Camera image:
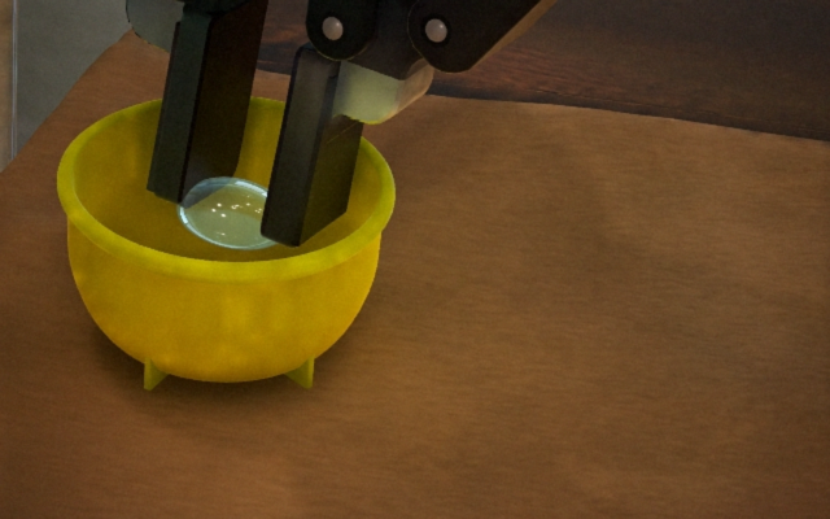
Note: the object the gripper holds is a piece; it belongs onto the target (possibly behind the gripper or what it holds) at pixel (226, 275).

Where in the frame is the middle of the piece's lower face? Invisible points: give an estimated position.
(231, 228)
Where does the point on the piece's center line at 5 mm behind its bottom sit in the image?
(236, 203)
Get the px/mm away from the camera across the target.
3.0
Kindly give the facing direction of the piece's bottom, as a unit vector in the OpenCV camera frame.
[-0.20, 0.87, 0.46]
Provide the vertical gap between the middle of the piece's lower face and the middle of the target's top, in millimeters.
10
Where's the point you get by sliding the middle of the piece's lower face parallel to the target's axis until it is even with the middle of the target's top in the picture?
(229, 273)
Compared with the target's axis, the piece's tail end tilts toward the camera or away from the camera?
away
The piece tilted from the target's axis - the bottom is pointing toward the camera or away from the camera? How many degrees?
5 deg toward
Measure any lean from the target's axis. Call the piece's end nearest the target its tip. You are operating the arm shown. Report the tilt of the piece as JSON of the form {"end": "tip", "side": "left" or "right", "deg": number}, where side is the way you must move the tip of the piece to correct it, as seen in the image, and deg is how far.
{"end": "tip", "side": "right", "deg": 7}
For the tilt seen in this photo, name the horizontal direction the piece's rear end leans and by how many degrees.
Right, 7°
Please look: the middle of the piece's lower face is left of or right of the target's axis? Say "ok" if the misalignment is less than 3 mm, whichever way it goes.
ok
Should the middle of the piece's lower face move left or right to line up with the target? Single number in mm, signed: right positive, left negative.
-1
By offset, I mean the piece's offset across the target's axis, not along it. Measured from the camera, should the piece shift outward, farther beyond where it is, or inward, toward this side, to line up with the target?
Inward
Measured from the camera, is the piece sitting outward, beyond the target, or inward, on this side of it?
Outward
